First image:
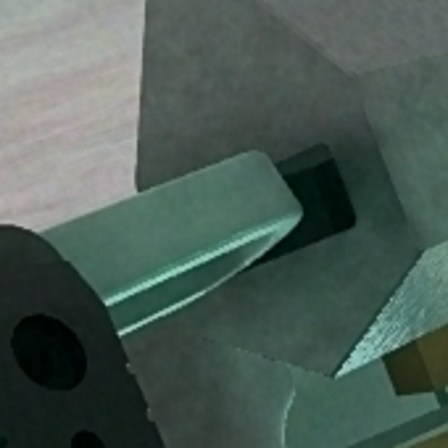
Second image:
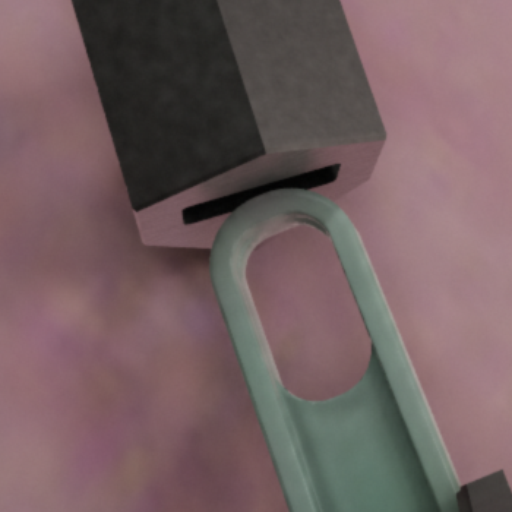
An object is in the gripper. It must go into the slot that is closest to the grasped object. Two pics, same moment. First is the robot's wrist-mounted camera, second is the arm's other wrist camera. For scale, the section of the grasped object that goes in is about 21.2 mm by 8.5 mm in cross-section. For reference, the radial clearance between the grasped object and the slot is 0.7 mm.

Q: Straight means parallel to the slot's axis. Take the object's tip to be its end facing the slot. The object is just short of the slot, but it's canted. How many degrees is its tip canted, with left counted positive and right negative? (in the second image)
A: +3°
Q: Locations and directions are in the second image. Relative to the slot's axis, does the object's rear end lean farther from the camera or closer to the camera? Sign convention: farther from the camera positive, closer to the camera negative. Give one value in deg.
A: -3
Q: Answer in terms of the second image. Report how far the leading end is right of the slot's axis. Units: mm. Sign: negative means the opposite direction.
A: 0
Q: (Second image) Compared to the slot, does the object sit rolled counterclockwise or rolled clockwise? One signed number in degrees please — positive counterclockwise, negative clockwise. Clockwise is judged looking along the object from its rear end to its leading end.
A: 13
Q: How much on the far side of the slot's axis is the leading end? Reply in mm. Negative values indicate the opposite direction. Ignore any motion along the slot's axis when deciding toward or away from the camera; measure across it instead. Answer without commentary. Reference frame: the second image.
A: 1
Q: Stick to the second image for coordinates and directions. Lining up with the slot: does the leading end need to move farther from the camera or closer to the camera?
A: closer
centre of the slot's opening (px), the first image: x=266, y=215
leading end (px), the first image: x=259, y=211
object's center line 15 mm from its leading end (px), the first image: x=176, y=247
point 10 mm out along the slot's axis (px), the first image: x=213, y=232
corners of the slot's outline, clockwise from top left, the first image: x=182, y=206, x=326, y=139, x=359, y=224, x=212, y=284
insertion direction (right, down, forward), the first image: [0.67, -0.24, 0.71]
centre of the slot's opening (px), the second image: x=261, y=194
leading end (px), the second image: x=264, y=200
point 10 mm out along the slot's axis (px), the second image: x=283, y=261
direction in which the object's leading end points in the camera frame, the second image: [-0.36, -0.89, 0.28]
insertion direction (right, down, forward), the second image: [-0.32, -0.92, 0.23]
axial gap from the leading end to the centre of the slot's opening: 1 mm
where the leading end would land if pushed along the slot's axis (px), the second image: x=263, y=195
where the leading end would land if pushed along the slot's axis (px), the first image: x=262, y=210
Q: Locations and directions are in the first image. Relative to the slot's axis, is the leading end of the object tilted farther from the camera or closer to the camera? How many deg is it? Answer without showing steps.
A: 2° closer
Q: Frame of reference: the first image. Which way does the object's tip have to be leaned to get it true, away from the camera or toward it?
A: Away
